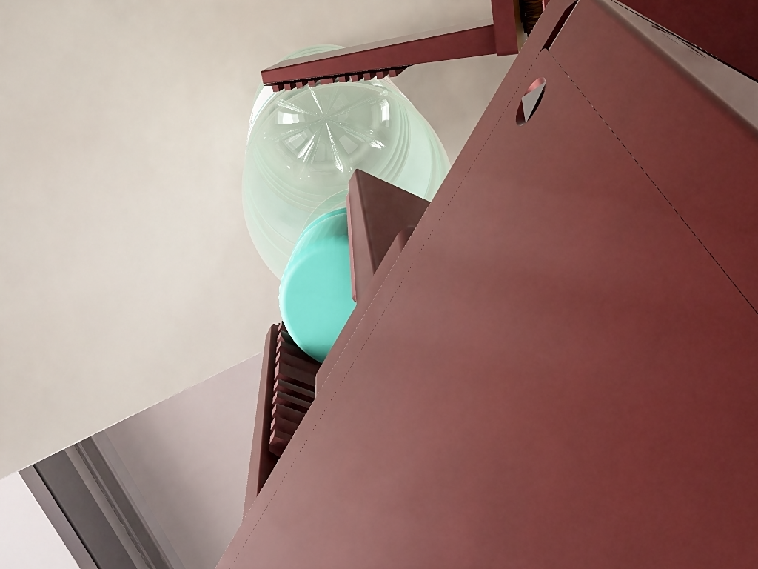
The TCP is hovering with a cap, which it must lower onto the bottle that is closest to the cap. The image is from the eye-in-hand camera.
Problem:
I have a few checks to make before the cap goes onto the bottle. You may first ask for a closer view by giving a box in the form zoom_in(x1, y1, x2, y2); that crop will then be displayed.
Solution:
zoom_in(200, 120, 470, 390)
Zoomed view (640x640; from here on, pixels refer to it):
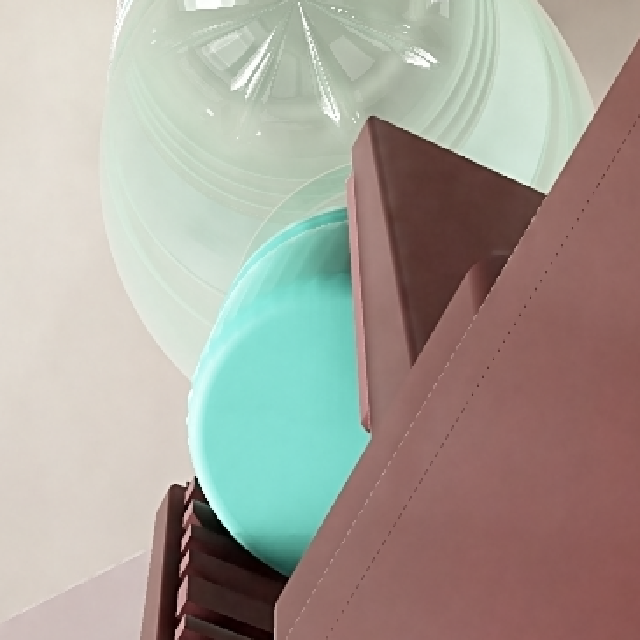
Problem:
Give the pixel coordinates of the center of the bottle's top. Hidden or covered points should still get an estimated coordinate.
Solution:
(396, 321)
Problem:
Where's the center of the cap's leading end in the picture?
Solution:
(388, 365)
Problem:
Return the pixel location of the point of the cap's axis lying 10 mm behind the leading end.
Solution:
(373, 411)
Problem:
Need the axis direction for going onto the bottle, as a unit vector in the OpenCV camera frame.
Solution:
[-0.11, -0.34, 0.94]
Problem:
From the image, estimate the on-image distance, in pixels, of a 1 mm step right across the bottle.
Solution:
9.8
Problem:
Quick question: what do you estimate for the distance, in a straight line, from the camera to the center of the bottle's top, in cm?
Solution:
21.7 cm
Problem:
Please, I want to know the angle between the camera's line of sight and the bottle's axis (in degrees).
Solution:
19
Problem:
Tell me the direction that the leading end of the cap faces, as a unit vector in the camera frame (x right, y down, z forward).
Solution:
[0.12, -0.43, 0.90]
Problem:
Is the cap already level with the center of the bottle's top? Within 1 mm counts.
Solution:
no
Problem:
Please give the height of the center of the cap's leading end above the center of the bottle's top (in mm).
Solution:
16.0
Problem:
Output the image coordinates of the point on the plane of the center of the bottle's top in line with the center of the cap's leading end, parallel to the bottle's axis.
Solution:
(374, 314)
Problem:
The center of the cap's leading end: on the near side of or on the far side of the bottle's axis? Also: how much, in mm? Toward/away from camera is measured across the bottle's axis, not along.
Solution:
1.4 mm to the near side
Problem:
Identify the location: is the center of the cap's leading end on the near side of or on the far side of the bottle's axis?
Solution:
near side
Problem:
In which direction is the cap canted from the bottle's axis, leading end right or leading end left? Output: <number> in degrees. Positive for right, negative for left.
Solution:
14
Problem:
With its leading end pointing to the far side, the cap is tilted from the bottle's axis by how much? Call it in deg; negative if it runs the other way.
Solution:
-2
